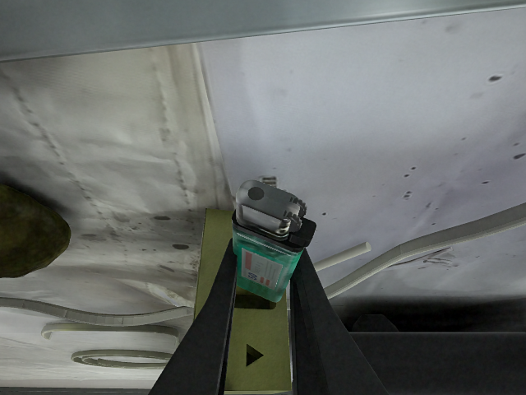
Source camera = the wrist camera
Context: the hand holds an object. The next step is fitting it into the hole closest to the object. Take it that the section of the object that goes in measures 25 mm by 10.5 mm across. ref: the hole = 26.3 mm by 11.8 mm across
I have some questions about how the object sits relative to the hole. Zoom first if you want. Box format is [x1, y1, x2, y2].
[230, 170, 400, 340]
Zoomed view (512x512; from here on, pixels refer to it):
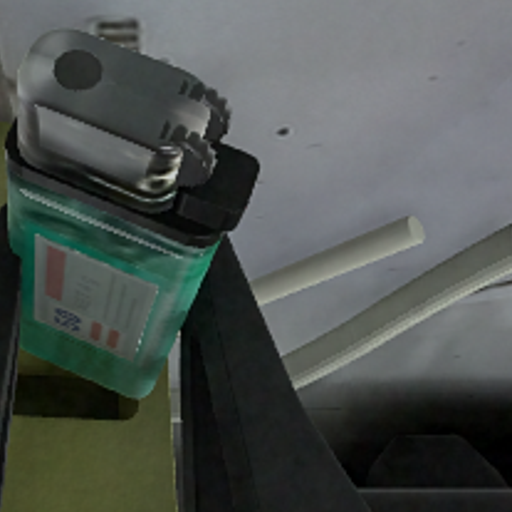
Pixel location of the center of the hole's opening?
(67, 384)
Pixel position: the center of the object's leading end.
(88, 346)
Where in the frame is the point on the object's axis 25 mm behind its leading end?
(98, 293)
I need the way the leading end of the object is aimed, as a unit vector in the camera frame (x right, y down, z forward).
[-0.07, 0.54, 0.84]
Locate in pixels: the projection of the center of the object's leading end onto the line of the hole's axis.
(85, 357)
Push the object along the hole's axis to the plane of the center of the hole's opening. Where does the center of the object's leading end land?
(70, 373)
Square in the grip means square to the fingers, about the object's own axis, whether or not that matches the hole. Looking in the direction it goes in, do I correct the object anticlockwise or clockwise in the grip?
anticlockwise
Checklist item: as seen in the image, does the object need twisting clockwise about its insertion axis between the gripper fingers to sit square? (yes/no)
No
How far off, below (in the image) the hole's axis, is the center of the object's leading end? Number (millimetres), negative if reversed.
-1.9
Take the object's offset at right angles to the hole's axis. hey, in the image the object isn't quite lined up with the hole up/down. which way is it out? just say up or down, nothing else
up
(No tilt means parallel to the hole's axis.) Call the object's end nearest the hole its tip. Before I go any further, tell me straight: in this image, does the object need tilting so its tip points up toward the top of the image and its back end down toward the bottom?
No
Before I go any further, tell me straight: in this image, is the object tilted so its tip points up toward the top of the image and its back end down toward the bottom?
Yes
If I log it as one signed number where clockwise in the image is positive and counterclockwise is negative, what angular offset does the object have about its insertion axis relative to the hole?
23°
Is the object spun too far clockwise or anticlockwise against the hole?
clockwise
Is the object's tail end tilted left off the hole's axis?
yes
